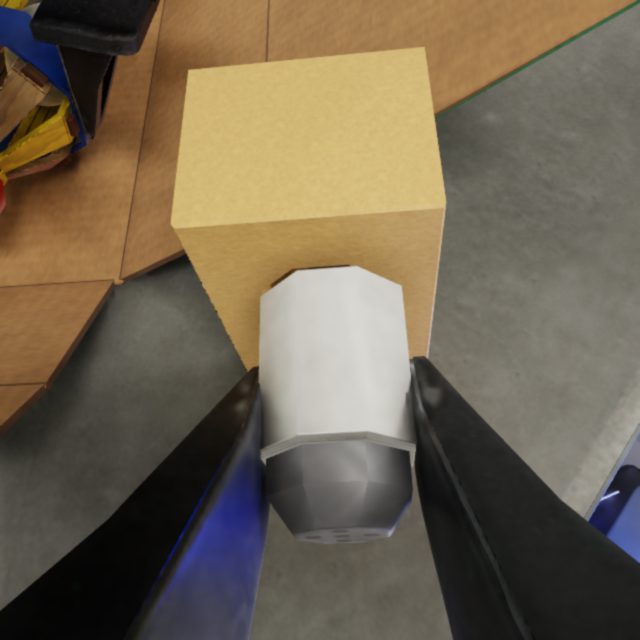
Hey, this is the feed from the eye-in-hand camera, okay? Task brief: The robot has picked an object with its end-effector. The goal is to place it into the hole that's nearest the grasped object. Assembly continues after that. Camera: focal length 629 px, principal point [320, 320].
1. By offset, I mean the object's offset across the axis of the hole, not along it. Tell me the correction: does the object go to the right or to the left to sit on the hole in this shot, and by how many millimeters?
To the left, 1.1 millimeters

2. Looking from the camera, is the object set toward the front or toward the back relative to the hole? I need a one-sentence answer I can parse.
It is set toward the front.

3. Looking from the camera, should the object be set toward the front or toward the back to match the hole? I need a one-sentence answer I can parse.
It should be set toward the back.

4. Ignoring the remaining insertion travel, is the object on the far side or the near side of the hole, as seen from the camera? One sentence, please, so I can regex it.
It is on the near side.
